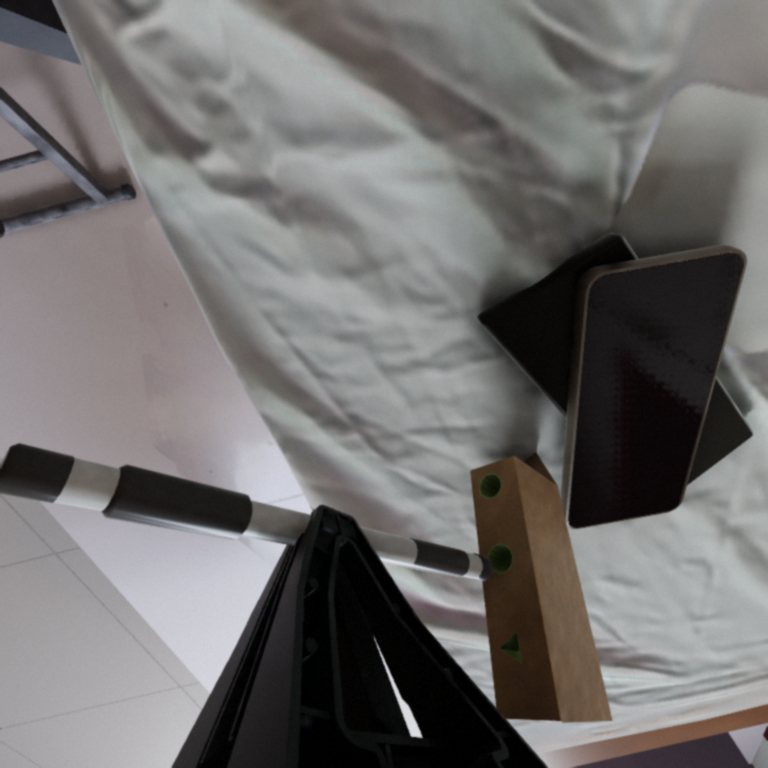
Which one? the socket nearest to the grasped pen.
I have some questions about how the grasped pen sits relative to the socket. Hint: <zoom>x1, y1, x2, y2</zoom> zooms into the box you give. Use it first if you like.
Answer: <zoom>420, 520, 540, 640</zoom>
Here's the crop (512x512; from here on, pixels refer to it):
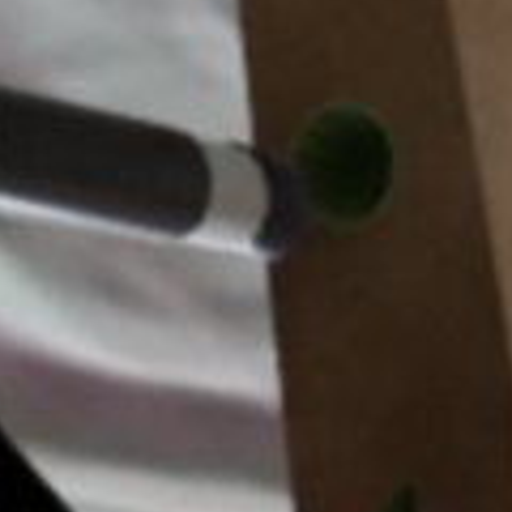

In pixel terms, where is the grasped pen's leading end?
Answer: (270, 206)

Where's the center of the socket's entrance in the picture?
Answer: (342, 163)

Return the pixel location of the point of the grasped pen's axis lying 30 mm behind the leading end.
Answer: (76, 165)

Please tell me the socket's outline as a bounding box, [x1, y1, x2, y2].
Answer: [293, 105, 392, 223]

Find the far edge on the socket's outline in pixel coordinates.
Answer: (295, 146)

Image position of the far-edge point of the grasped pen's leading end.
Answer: (228, 189)

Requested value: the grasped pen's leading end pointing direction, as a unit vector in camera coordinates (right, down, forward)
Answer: [0.70, 0.38, 0.61]

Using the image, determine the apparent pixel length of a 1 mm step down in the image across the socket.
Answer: 10.3

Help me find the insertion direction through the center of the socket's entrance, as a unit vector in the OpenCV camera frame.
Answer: [0.68, 0.44, 0.59]

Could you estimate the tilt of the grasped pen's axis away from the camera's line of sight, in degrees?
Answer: 33°

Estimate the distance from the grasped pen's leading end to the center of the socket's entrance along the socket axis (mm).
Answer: 11.4 mm

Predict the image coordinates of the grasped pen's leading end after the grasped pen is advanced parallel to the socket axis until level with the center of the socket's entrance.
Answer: (331, 228)

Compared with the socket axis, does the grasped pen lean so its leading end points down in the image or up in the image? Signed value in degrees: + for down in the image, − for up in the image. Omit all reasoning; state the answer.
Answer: -4

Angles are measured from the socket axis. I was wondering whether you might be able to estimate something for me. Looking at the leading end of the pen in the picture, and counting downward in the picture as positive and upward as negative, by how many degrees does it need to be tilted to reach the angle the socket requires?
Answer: +4°

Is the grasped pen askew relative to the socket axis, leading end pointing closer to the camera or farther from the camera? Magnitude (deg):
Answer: 0°

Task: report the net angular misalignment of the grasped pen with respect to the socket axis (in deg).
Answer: 4°
